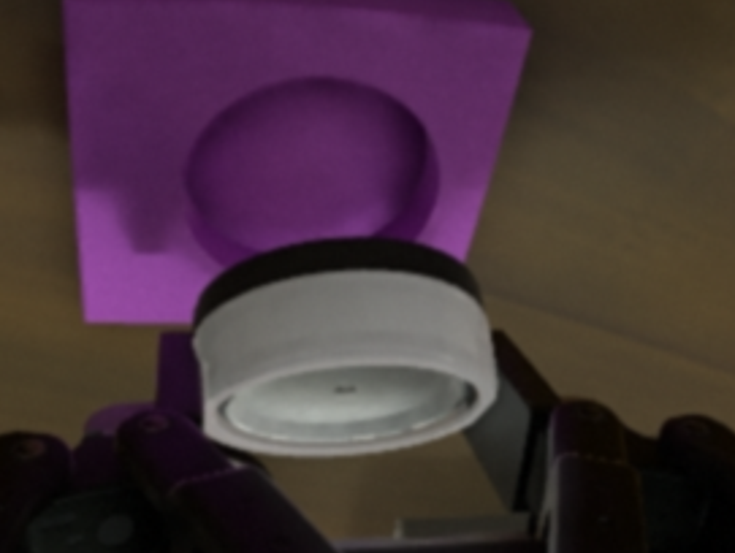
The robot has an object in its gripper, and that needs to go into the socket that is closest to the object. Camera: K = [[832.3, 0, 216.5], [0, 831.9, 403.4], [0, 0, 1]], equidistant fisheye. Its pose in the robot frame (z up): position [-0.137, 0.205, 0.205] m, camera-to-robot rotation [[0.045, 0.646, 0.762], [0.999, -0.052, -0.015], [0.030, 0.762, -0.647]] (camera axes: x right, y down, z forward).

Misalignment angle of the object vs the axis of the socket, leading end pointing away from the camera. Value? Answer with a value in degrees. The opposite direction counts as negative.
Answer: -20.6
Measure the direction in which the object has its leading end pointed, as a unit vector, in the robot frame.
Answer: [-0.36, 0.01, -0.93]
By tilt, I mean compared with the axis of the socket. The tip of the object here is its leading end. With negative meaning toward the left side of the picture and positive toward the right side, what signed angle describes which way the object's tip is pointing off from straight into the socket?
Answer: +4.7°
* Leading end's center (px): (337,307)
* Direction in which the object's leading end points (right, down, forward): [-0.03, -0.94, 0.33]
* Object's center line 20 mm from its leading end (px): (345,400)
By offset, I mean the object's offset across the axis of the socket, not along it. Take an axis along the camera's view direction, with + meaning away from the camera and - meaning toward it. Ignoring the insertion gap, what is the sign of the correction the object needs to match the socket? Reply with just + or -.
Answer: -
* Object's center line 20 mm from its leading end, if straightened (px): (350,381)
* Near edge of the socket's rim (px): (287,79)
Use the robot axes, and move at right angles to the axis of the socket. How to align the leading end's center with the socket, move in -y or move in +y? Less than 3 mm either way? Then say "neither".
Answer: neither
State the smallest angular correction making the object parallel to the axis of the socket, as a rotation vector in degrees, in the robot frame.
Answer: [-1, -21, 0]
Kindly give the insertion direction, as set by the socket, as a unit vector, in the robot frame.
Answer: [0.00, 0.00, -1.00]
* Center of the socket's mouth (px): (311,192)
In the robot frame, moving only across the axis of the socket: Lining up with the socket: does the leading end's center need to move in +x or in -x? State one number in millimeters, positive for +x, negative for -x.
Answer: -2.5
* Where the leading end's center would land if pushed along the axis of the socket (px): (315,200)
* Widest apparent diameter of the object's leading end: 287 px
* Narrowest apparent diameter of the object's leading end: 125 px
